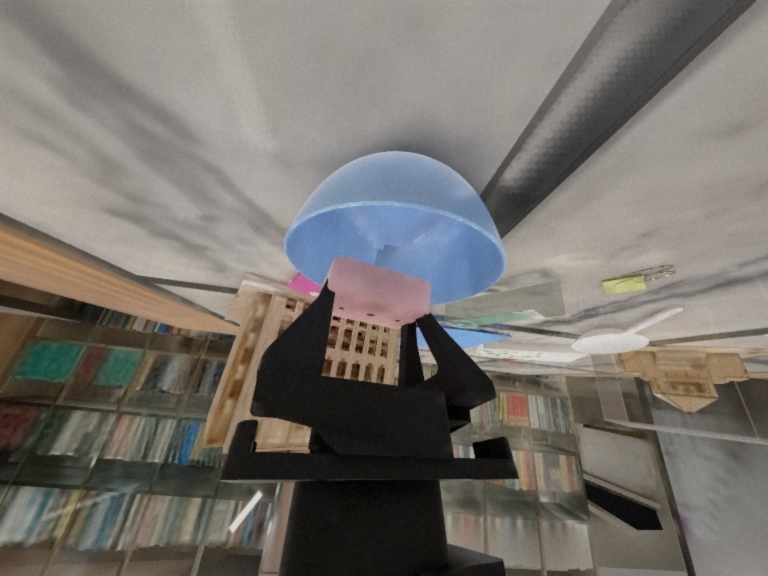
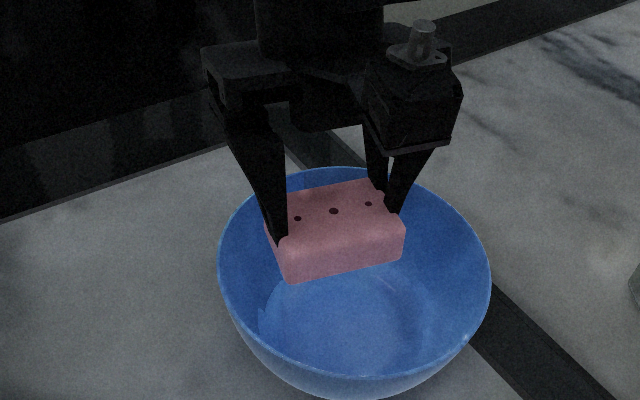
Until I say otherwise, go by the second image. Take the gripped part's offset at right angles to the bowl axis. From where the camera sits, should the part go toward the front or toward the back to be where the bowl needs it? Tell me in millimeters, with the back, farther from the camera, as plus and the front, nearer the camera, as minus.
+2.9 mm
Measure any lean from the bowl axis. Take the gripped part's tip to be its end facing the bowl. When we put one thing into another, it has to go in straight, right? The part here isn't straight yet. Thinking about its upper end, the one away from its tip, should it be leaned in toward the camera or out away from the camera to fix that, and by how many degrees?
In toward the camera, 3 degrees.
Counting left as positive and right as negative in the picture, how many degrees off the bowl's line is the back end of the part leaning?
2°
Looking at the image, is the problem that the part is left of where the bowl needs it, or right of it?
It's left of it.
